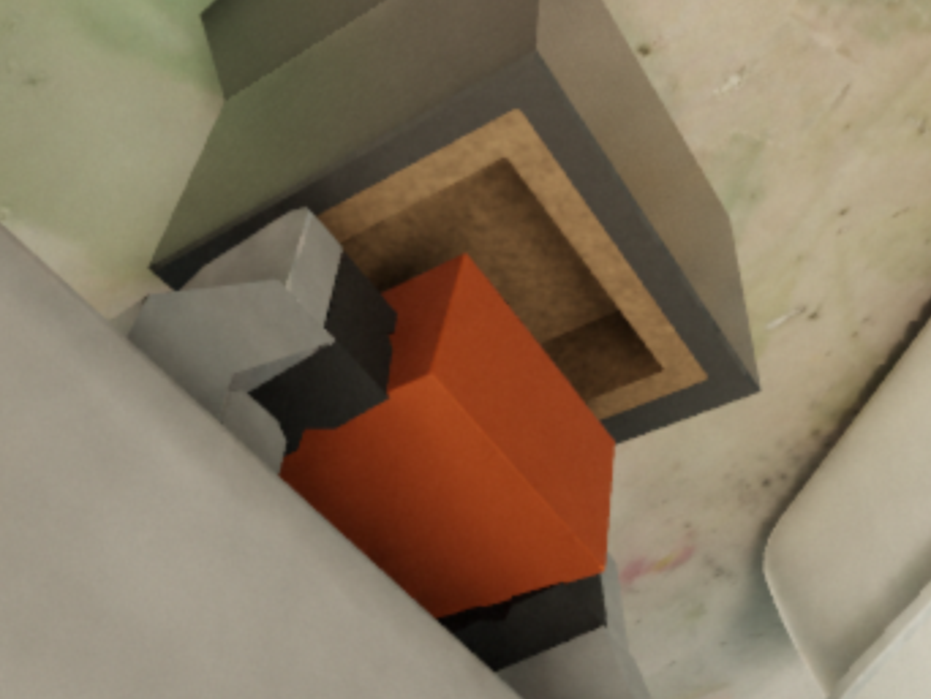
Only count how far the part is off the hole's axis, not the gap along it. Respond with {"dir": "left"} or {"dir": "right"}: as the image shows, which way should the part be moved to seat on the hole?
{"dir": "right"}

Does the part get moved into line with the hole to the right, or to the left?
right

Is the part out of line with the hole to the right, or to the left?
left

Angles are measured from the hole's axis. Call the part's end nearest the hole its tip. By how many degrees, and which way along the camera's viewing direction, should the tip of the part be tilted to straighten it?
3° toward the camera

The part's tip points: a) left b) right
b

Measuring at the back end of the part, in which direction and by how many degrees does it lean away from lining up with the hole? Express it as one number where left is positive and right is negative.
+6°

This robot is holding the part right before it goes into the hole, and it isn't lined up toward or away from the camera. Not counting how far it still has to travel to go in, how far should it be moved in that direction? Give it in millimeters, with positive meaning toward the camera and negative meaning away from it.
+5 mm
